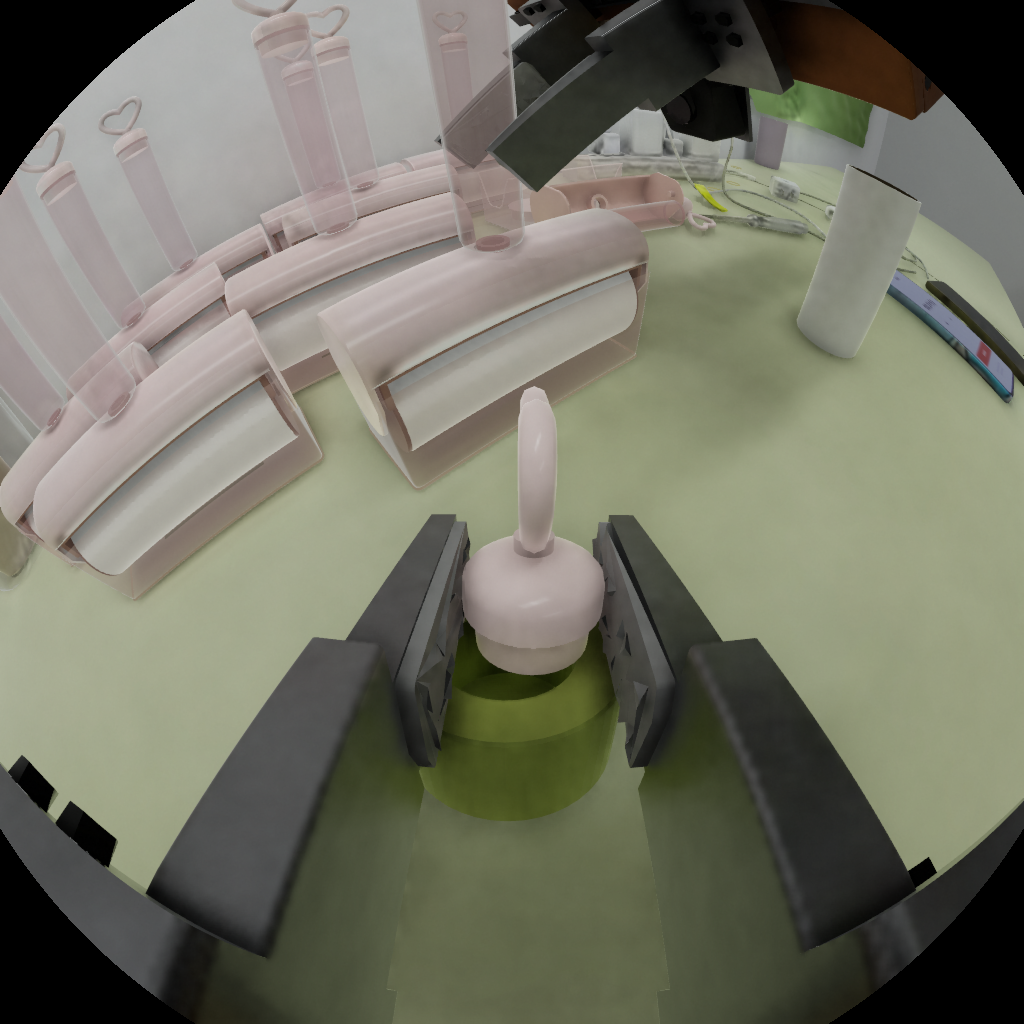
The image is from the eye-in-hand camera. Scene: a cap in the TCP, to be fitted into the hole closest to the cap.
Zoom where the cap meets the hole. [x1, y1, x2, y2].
[210, 430, 710, 930]
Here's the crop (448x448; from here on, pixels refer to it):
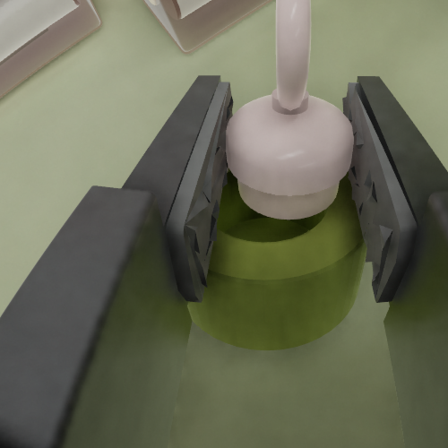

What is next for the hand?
Tilt the cap's back end 4° farther from the camera, pivoting on its leading end. Move the cap 4.2 mm left and 2.6 mm closer to the camera. Then push it straight in.

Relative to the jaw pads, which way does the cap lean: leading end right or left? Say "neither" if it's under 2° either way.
neither
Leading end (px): [288, 184]
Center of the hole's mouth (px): [265, 198]
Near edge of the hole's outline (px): [263, 242]
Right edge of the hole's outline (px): [328, 197]
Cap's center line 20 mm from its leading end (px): [290, 88]
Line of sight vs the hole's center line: 52°
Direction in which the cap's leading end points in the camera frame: [0.01, 0.92, 0.39]
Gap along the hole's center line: 1.2 mm
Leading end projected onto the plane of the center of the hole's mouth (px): [288, 189]
